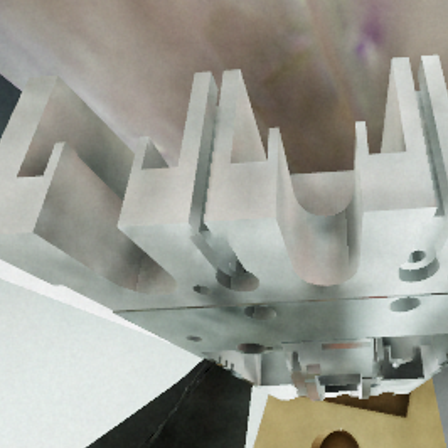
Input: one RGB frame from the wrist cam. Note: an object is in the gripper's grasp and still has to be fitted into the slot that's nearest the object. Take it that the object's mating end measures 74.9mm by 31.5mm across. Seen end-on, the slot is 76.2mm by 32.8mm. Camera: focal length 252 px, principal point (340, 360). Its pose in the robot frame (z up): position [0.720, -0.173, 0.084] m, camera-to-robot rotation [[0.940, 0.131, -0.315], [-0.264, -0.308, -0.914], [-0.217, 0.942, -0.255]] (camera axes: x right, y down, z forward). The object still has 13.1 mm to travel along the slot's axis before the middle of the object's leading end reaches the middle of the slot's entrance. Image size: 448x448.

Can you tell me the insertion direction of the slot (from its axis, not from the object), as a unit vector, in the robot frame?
[0.00, -1.00, 0.00]
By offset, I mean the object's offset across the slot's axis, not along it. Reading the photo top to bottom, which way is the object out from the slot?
Toward the top
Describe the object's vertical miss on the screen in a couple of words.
Too far up
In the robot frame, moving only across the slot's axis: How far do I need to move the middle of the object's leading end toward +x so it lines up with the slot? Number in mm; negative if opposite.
2.6
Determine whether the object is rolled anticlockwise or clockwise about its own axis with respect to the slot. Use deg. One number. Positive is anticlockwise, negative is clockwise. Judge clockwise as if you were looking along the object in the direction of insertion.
15
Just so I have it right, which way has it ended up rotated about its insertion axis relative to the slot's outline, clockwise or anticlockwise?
Anticlockwise
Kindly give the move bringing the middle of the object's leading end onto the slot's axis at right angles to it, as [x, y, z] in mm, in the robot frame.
[2.6, 0.0, 2.3]
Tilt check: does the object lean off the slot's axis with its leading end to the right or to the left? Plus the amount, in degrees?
left, 13°
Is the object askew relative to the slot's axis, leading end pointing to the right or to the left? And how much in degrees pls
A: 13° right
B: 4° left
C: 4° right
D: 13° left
D
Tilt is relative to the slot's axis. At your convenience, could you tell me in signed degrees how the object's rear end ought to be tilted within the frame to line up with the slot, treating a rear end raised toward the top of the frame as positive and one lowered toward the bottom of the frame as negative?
+3°
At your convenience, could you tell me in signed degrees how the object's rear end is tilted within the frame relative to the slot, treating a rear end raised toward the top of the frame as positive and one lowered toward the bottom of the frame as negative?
-3°
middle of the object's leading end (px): (342, 371)
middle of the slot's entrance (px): (350, 380)
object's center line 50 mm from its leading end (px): (339, 343)
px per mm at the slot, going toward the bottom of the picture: 1.5
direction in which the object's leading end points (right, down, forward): [0.03, 0.28, 0.96]
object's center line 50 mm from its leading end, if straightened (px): (312, 340)
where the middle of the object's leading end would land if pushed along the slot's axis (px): (347, 376)
